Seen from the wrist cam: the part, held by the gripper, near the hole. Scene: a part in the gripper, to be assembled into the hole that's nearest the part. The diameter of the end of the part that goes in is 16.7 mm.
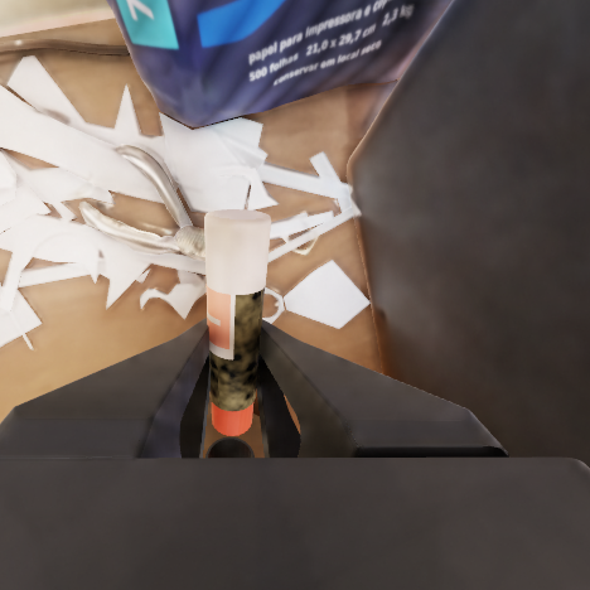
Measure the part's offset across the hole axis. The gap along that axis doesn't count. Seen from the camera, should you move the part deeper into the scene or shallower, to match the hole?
Shallower

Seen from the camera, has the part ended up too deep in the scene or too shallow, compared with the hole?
Too deep

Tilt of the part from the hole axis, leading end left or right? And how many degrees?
0.0 degrees
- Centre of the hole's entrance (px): (230, 458)
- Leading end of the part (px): (231, 420)
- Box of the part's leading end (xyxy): [211, 405, 251, 437]
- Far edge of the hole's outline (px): (230, 438)
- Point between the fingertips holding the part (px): (233, 332)
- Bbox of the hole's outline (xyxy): [207, 438, 252, 480]
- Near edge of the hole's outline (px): (229, 480)
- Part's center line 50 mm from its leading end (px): (235, 316)
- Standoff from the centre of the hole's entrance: 22.5 mm
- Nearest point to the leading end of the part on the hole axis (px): (231, 424)
